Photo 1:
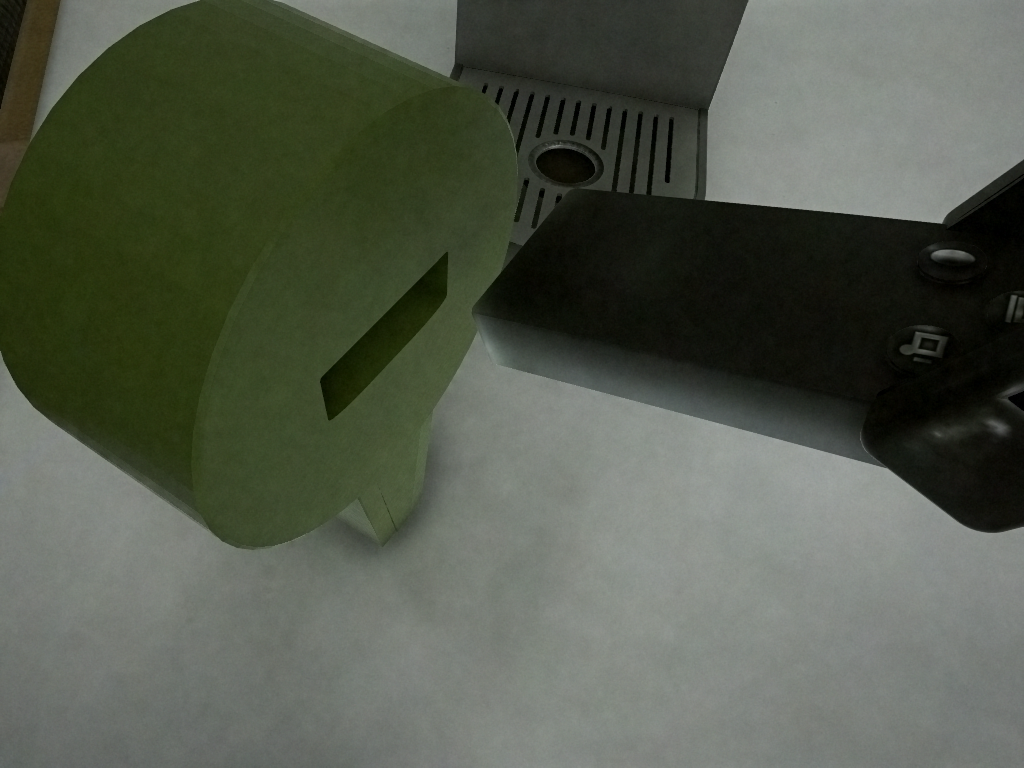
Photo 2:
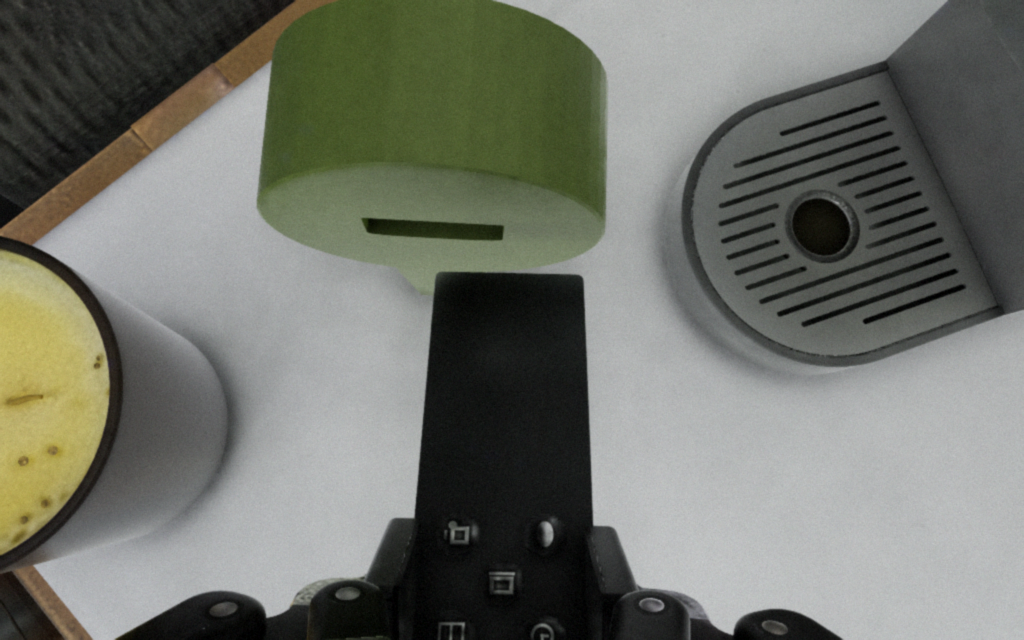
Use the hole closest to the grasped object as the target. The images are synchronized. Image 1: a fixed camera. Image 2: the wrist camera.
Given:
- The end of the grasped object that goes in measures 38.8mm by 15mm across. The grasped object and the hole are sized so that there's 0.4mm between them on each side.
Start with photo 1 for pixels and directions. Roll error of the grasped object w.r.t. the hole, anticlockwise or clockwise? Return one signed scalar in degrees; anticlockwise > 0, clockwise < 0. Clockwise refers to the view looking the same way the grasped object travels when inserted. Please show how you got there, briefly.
Across its leading end, its midline runs from (521, 244) to (539, 303)
Matched to the hole, that would run from (523, 243) to (538, 304)
So it's rolled about 3° anticlockwise
Answer: 3

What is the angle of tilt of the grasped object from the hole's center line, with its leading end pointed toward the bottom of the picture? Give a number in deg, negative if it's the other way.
13

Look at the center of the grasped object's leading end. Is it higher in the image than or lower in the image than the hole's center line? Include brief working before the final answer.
Leading end at (531, 274), hole at (390, 335)
Gap along the axis ≈ 18.2 mm
Pushed straight in, it lands at (454, 235)
Its miss has a component of 118.7 px toward the top of the picture
Scale that way ≈ 5.01 px/mm
Offset = 118.7 / 5.01 = 23.7 mm
Answer: higher

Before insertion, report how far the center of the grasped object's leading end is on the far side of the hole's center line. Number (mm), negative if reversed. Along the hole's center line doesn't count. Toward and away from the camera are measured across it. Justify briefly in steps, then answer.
Photo 1: leading end at (531, 274), hole at (390, 335)
Photo 2: leading end at (509, 287), hole at (434, 230)
Let g be the gap along the axis, d the offset away from photo 1's camera, and s the offset downward in photo 1
s ≈ -23.7 mm
In photo 1 it looks 17.7 mm out along the axis: 0.91 g + 0.41 d + 0.04 s = 17.7
In photo 2 it looks 21.1 mm across the axis (right is positive): 0.65 d - 0.76 s = 21.1
Solving: g = 18.4 mm, d = 4.8 mm
Answer: 4.8

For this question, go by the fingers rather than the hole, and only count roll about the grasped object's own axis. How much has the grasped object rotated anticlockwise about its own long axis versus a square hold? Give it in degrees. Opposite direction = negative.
1

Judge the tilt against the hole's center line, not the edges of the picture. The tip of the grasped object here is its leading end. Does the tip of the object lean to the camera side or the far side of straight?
It leans to the far side, by 17°.
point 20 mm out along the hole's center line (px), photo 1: (475, 383)
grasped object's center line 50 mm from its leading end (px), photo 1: (791, 323)
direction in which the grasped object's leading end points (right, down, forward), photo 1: [-0.82, -0.23, 0.52]
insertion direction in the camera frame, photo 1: [-0.85, -0.47, 0.24]
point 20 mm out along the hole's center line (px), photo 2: (429, 298)
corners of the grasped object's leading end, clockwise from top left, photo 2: (435, 270), (583, 273), (579, 304), (439, 301)
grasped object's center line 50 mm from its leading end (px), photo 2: (504, 463)
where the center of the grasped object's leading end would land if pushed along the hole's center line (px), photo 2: (512, 223)

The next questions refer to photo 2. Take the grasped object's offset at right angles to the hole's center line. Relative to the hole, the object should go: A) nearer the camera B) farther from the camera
B

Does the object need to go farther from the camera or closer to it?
Farther from the camera, by 10.7 mm.
